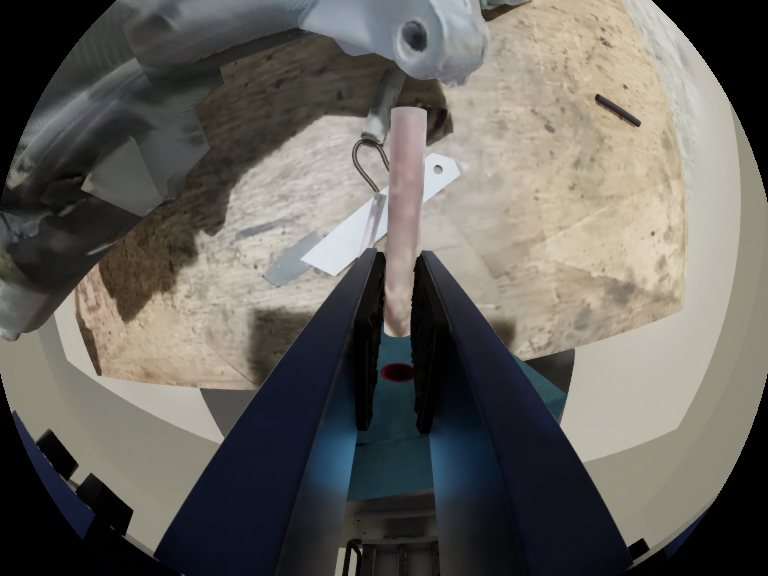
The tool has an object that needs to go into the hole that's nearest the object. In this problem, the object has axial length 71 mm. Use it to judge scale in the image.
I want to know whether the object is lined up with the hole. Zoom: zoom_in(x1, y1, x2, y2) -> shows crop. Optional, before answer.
zoom_in(270, 180, 500, 410)
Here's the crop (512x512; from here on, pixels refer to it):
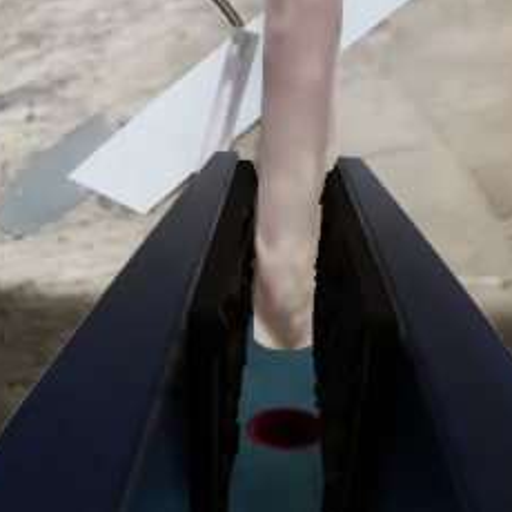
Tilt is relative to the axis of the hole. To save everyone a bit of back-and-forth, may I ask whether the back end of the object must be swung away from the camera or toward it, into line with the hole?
Away
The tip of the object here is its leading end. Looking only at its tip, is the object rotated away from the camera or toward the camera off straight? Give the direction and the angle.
Away from the camera, 8°
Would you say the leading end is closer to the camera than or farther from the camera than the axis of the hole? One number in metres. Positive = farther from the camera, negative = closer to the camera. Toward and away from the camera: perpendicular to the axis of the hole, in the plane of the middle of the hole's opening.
0.0053
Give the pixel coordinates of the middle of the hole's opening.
[289, 428]
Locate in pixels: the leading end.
[286, 334]
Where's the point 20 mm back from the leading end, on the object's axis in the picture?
[293, 214]
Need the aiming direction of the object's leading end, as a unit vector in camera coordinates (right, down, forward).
[-0.03, 0.92, 0.39]
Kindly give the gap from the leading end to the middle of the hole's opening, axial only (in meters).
0.0139
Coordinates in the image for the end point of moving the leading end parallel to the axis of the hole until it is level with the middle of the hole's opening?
[280, 411]
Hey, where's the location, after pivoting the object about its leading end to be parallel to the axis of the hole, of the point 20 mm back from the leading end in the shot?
[294, 208]
